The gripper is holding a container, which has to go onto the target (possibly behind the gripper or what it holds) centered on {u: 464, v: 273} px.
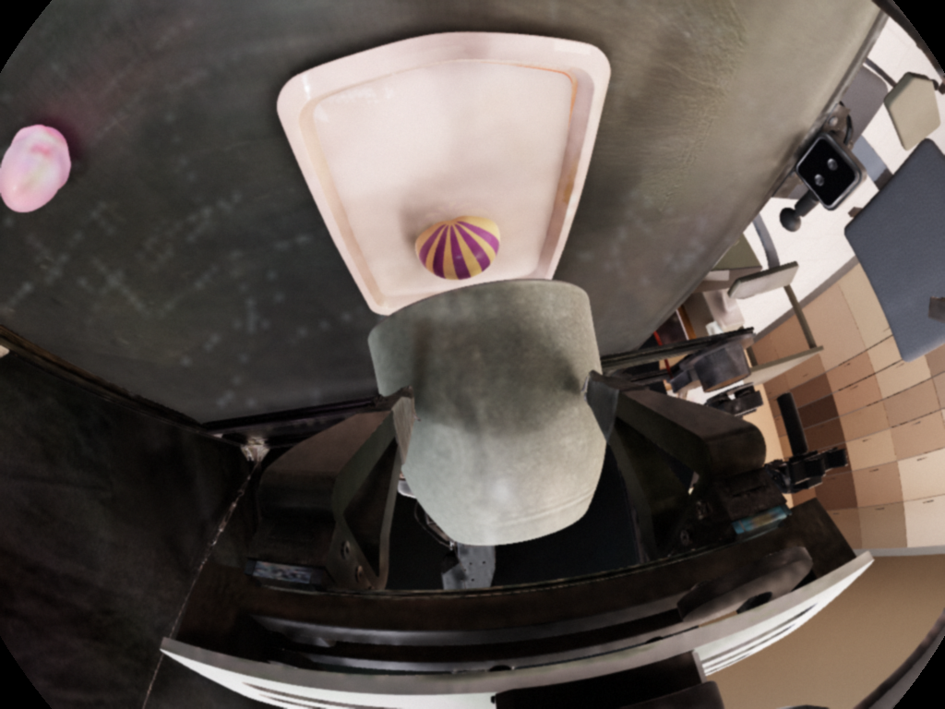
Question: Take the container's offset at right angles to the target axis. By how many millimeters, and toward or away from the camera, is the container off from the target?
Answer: 8.9 mm toward the camera.
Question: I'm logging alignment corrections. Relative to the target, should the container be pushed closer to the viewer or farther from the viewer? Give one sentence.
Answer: It should be pushed farther from the viewer.
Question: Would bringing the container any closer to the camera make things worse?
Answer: Yes
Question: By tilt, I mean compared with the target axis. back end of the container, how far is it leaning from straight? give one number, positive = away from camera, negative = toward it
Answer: +9°
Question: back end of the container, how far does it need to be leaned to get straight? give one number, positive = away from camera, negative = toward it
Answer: -9°
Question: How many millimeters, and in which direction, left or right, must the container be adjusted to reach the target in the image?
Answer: 3.3 mm, left
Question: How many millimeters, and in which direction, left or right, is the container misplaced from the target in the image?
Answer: 3.3 mm, right
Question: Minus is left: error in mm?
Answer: 3.3 mm
